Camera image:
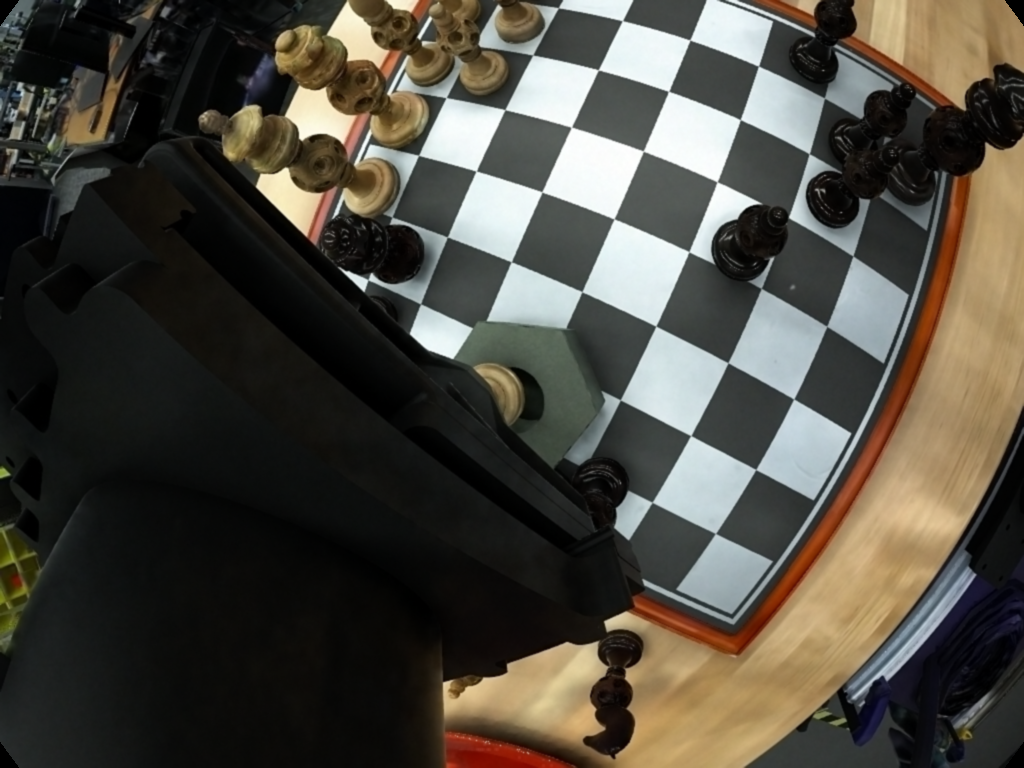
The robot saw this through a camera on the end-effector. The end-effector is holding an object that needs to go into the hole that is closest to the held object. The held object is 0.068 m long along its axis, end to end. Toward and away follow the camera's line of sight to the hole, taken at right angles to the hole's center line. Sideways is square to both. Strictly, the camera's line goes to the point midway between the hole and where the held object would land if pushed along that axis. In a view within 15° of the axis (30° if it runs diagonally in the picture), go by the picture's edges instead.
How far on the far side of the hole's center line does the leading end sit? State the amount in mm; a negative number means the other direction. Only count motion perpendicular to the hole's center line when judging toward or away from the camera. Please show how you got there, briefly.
Leading end at [494, 395], hole at [511, 400]
Gap along the axis ≈ 4.7 mm
Pushed straight in, it lands at [497, 393]
Its miss has a component of 9.3 px farther from the camera
Scale that way ≈ 2.15 px/mm
Offset = 9.3 / 2.15 = 4.3 mm
Answer: 4.3
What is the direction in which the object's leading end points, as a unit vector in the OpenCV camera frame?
[0.30, -0.12, 0.95]
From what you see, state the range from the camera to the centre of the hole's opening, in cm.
18.7 cm
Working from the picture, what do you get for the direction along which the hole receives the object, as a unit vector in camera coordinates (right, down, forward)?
[0.30, -0.12, 0.95]
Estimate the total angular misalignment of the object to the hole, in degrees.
1
